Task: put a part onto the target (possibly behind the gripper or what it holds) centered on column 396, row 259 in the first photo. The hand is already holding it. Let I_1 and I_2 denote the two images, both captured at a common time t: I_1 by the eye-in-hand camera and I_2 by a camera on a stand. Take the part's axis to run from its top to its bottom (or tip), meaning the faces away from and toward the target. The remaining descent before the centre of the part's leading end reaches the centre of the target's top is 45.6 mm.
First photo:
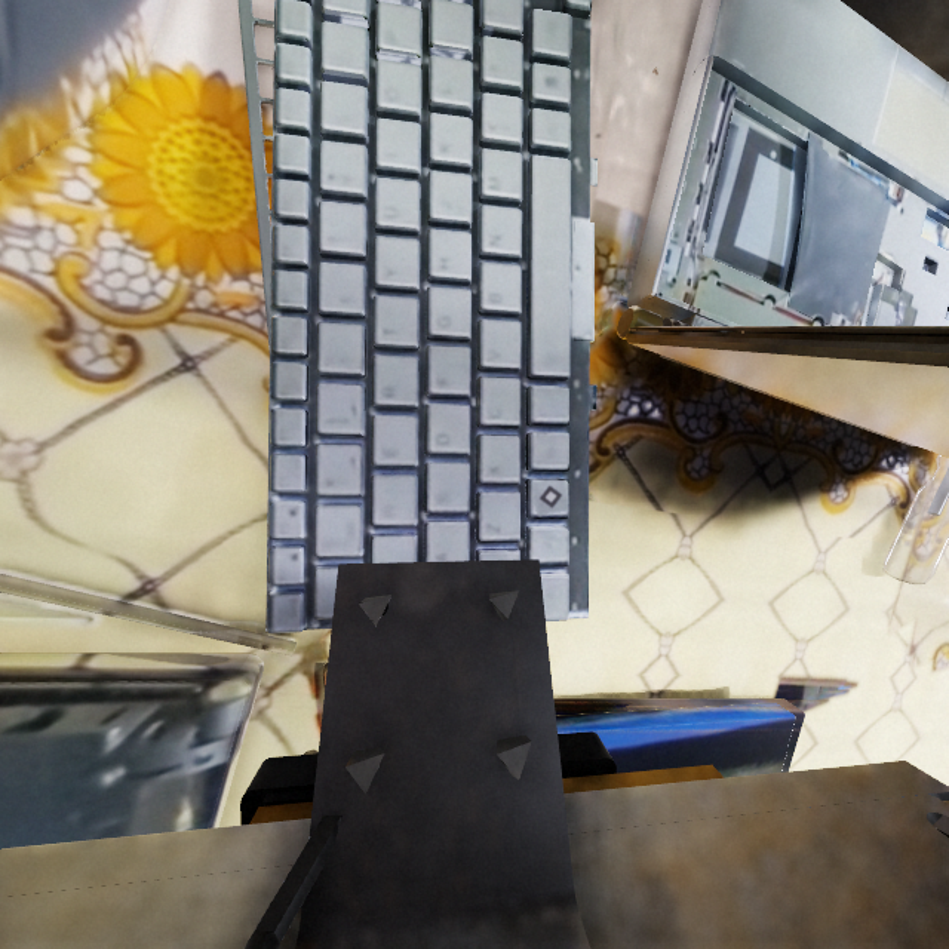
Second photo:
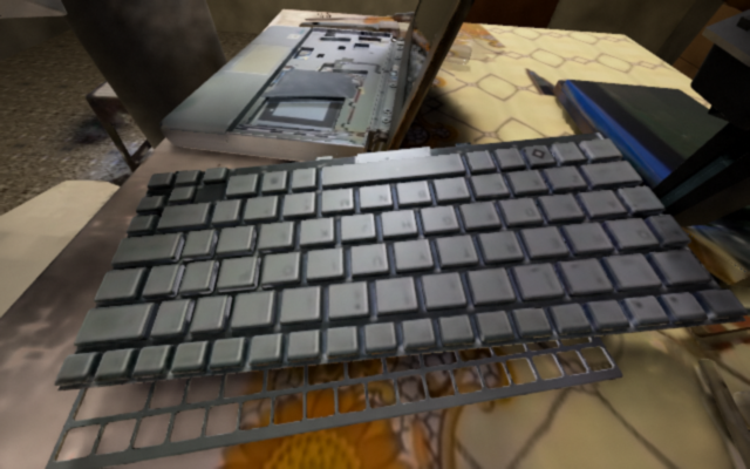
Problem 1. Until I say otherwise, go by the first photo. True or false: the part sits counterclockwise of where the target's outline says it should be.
False.
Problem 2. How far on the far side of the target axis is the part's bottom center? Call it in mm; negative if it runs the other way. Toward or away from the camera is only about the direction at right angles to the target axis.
-12.9
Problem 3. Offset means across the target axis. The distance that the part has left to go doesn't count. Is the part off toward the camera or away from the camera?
toward the camera
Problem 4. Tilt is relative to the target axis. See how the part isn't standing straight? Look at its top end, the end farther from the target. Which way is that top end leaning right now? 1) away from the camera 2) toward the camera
1
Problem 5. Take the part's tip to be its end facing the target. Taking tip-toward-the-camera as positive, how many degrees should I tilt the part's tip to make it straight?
-5 degrees
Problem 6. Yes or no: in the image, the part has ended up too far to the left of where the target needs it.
No
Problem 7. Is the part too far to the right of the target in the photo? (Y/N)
Y
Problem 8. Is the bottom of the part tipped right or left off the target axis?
Right
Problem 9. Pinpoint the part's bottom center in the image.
[443, 245]
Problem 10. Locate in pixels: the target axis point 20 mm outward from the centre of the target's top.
[396, 234]
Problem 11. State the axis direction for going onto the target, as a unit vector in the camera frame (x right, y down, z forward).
[-0.22, -0.10, 0.97]
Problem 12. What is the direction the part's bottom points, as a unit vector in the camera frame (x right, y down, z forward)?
[-0.12, 0.01, 0.99]
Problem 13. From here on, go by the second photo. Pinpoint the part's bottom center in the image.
[387, 232]
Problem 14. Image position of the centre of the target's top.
[358, 304]
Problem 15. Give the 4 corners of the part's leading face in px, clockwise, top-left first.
[156, 174], [595, 130], [743, 321], [60, 391]
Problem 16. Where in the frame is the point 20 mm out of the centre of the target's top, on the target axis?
[358, 288]
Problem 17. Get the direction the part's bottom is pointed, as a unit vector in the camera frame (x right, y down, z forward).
[0.05, 0.52, 0.85]
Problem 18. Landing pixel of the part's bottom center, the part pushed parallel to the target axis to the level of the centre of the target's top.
[381, 278]
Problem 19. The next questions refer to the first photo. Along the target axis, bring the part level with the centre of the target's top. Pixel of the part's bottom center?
[430, 297]
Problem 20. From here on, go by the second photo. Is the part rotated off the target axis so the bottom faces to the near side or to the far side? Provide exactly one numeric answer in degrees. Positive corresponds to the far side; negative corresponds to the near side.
+7
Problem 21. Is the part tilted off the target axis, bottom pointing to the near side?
No
